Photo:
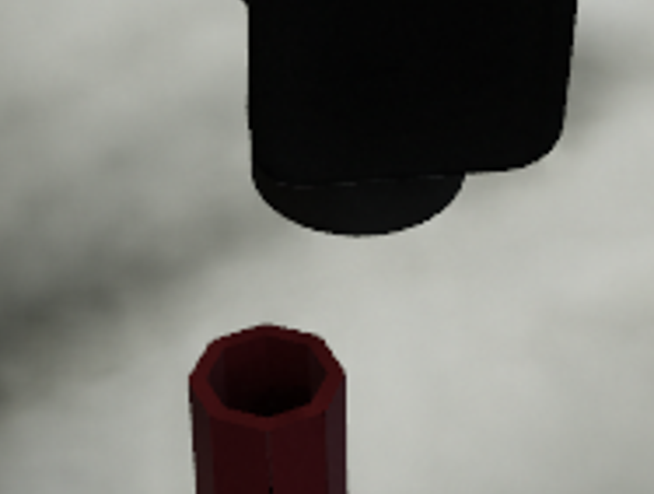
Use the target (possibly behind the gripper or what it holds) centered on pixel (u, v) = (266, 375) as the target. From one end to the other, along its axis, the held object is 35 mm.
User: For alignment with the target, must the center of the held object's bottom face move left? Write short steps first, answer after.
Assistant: Lower end at (358, 168), target at (266, 375)
Gap along the axis ≈ 17.6 mm
Pushed straight on, it lands at (360, 336)
Its miss has a component of 95.1 px right
Scale that way ≈ 12.22 px/mm
Offset = 95.1 / 12.22 = 7.8 mm
So: yes
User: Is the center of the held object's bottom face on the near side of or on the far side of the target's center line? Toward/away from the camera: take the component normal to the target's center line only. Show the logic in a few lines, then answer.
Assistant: Lower end at (358, 168), target at (266, 375)
Gap along the axis ≈ 17.6 mm
Pushed straight on, it lands at (360, 336)
Its miss has a component of 36.2 px to the far side
Scale that way ≈ 8.26 px/mm
Offset = 36.2 / 8.26 = 4.4 mm
So: far side
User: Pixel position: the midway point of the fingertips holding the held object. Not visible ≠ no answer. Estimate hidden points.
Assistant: (395, 60)
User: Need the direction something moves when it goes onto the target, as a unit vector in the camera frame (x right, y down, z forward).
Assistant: [-0.02, 0.78, 0.63]
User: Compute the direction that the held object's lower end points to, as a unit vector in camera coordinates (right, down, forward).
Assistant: [-0.04, 0.76, 0.65]
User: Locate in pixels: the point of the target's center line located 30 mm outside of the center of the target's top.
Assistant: (253, 76)
